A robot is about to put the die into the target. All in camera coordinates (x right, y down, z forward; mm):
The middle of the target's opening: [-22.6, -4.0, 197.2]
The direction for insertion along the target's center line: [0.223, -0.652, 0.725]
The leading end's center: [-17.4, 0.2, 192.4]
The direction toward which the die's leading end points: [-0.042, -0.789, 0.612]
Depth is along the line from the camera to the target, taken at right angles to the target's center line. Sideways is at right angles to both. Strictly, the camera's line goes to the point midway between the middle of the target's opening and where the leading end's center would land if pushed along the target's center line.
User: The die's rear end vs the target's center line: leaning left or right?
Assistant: Right
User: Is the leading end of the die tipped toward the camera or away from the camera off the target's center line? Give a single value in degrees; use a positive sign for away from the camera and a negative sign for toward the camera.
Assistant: -4
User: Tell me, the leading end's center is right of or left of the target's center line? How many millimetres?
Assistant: 6.0 mm right
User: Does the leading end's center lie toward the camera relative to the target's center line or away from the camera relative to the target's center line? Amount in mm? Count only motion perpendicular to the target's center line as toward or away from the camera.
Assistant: 2.6 mm toward
